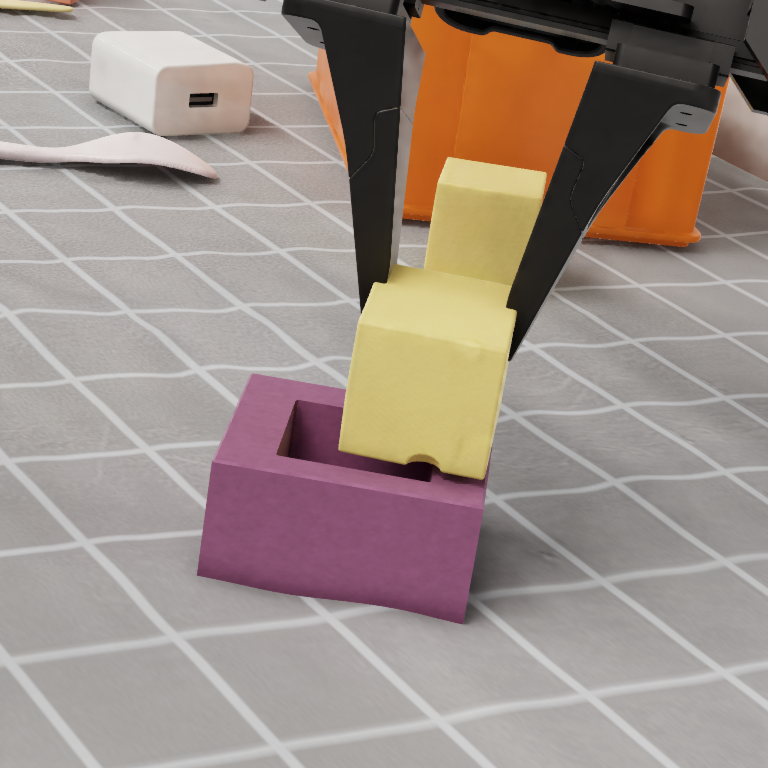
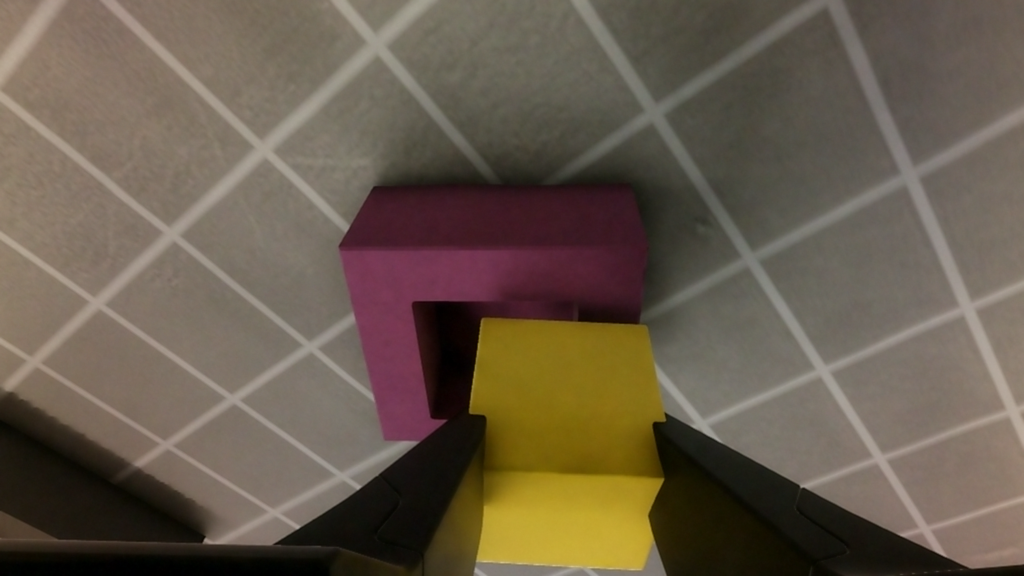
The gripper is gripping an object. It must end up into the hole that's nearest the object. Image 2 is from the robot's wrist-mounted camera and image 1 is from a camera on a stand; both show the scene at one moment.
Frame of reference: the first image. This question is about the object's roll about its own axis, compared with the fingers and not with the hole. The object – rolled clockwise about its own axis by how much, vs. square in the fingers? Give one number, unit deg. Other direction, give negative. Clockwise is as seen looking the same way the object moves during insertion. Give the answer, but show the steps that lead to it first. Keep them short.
Across its leading end, its midline runs from (350, 419) to (492, 447)
Square in the fingers, that would run from (350, 419) to (492, 448)
So it's rolled about 1° counterclockwise
Answer: -1

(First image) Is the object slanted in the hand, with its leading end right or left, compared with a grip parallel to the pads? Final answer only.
right

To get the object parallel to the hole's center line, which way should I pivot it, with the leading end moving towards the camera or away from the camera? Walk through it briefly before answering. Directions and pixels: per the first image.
If it were straight, the object would be seen about 68° from end-on
It's seen about 62° from end-on
Its back end leans 68 - 62 = 6° towards the camera, so its leading end points away from the camera
Answer: towards
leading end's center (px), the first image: (421, 433)
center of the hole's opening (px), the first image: (361, 439)
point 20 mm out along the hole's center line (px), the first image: (373, 361)
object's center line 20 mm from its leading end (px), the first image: (433, 358)
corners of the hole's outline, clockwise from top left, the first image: (296, 399), (441, 424), (430, 482), (275, 455)
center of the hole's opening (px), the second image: (499, 365)
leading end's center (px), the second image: (559, 376)
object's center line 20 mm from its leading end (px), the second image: (561, 453)
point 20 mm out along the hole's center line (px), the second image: (492, 432)
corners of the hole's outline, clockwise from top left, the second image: (410, 301), (580, 301), (575, 421), (430, 419)
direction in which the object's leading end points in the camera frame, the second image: [0.05, -0.65, 0.76]
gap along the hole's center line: 3.9 mm
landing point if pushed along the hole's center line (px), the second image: (559, 364)
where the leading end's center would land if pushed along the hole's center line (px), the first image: (418, 448)

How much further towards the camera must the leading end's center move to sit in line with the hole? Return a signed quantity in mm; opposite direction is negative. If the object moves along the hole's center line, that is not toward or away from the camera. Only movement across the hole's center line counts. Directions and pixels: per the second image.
-1.2

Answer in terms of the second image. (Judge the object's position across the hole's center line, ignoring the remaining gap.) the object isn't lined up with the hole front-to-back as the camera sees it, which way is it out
forward, toward the camera
